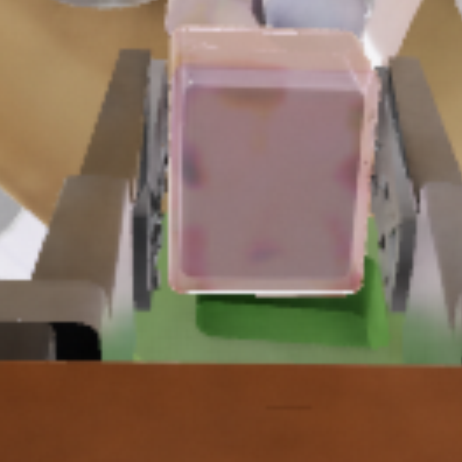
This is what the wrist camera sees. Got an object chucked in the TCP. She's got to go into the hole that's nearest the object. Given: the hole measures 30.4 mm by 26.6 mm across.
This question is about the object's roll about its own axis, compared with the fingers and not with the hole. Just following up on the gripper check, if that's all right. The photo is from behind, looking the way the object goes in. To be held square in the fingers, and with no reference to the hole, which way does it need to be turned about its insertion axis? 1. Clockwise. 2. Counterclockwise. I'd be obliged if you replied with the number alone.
1
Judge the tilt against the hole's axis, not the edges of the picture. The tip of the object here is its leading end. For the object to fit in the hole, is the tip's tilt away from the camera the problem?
No
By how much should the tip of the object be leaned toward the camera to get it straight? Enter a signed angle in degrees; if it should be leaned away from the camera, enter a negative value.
-7°
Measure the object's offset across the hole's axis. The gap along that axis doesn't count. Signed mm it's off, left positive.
5.4 mm
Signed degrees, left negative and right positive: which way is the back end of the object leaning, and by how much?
-4°
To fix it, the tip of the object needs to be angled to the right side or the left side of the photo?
It needs to be angled to the left side.
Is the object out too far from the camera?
No
